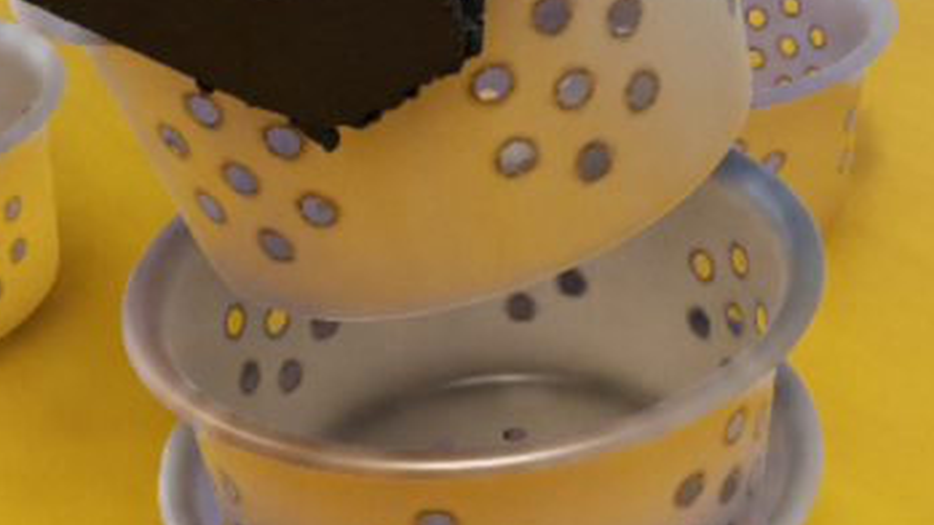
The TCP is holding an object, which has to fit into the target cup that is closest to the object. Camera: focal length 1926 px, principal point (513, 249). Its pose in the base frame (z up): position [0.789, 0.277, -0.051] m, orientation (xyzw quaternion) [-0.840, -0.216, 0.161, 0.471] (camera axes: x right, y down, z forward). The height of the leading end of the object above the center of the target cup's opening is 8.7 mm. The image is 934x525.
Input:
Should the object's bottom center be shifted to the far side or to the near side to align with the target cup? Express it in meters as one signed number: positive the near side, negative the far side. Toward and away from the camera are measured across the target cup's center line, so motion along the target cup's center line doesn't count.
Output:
0.0036
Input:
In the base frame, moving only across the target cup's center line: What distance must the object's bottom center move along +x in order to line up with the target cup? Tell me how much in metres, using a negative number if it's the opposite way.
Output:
0.0004
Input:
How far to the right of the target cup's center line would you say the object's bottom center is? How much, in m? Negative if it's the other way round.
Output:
0.0020
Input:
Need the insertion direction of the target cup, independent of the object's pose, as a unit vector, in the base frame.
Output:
[0.00, 0.00, -1.00]
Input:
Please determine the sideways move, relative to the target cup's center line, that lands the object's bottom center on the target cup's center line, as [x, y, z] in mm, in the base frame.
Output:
[0.4, -4.1, 0.0]
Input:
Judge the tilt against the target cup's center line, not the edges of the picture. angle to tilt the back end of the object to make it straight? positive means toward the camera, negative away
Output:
+2°
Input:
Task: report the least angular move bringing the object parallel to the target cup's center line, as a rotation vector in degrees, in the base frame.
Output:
[-6, 12, 0]
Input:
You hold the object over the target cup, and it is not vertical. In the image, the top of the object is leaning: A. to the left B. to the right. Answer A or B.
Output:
A
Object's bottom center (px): (481, 167)
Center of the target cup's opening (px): (469, 256)
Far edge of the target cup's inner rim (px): (458, 115)
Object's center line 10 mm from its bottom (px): (451, 84)
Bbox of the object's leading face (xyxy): [218, 34, 753, 330]
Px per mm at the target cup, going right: 9.4
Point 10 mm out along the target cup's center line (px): (462, 173)
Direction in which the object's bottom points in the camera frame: [0.30, 0.83, 0.46]
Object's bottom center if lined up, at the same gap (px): (463, 185)
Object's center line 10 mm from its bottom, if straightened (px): (473, 81)
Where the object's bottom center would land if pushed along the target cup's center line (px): (487, 238)
